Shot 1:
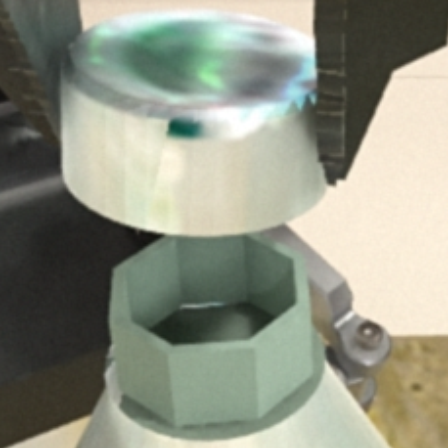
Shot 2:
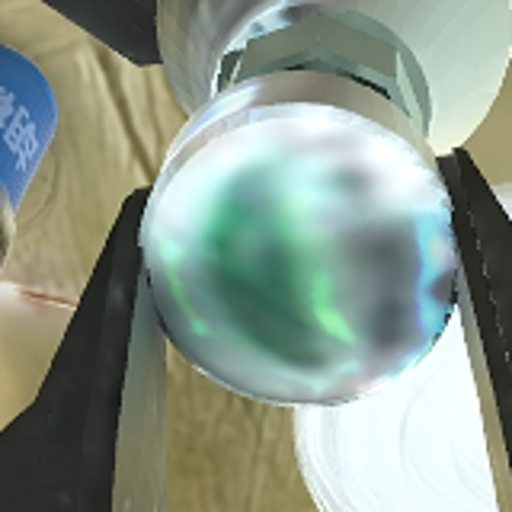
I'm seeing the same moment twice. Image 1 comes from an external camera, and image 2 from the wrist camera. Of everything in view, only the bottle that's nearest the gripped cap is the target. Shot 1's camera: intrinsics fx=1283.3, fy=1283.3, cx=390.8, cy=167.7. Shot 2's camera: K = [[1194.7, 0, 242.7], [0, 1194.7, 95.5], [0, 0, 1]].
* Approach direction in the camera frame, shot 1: [-0.01, 0.83, 0.55]
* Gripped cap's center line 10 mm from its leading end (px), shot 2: [301, 248]
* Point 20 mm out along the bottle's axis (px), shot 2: [304, 234]
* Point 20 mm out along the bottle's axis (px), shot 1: [198, 146]
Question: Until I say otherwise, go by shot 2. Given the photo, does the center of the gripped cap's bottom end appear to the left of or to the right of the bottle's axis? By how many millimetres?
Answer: Left, 0.6 mm
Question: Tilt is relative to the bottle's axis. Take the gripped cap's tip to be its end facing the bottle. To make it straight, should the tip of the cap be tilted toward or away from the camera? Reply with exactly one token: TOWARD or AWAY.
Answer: TOWARD
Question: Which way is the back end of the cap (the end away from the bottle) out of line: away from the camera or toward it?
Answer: Toward it
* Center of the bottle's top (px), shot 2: [314, 148]
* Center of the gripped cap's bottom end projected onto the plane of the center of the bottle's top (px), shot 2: [309, 144]
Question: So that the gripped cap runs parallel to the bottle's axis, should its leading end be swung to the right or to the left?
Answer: Right
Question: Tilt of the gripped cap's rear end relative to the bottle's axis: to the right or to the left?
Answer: Right
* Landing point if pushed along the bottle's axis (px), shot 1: [207, 282]
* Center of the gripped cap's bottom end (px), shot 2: [301, 211]
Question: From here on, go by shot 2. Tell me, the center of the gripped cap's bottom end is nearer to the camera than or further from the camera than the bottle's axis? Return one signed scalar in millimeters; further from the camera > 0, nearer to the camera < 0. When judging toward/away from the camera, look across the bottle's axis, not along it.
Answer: -0.4
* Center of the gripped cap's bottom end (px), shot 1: [198, 172]
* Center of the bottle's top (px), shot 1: [210, 285]
